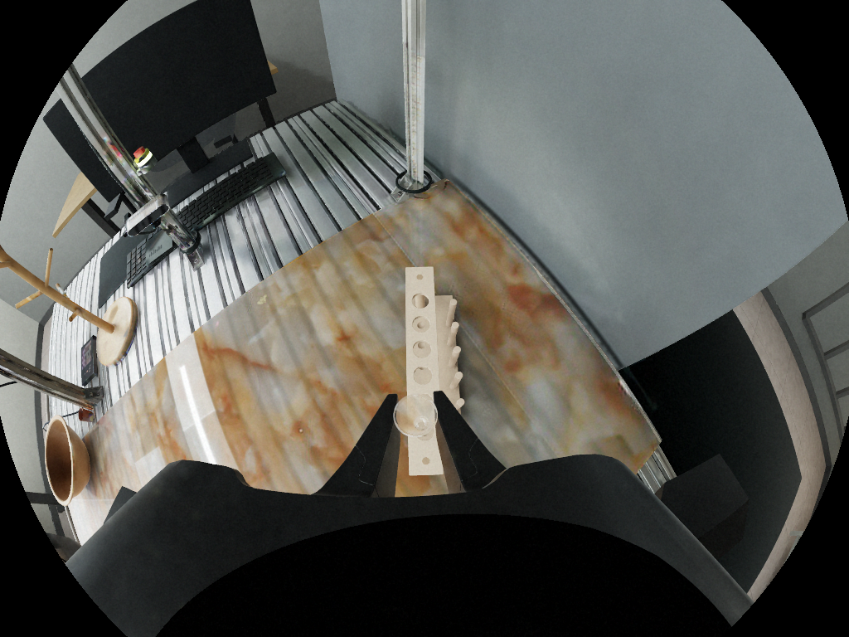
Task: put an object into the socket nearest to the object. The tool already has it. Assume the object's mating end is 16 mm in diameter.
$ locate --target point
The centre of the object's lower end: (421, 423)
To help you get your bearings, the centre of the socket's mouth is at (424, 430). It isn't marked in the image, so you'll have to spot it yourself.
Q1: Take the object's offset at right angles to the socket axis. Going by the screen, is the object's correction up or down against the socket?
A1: The correction is down on the screen.

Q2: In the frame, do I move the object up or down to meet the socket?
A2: down

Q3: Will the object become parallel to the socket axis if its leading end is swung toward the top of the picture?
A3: no

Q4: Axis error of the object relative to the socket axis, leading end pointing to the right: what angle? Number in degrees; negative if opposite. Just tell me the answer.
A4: 1

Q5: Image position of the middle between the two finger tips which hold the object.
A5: (412, 401)

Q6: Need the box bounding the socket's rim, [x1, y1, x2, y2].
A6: [415, 421, 434, 440]

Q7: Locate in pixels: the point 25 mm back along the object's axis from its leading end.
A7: (421, 422)

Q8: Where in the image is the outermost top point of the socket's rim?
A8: (424, 421)

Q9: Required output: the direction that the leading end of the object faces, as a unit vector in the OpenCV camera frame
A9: [0.00, 0.36, 0.93]

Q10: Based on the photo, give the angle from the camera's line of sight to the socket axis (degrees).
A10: 2

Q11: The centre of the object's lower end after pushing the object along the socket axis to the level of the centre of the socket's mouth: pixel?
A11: (421, 424)
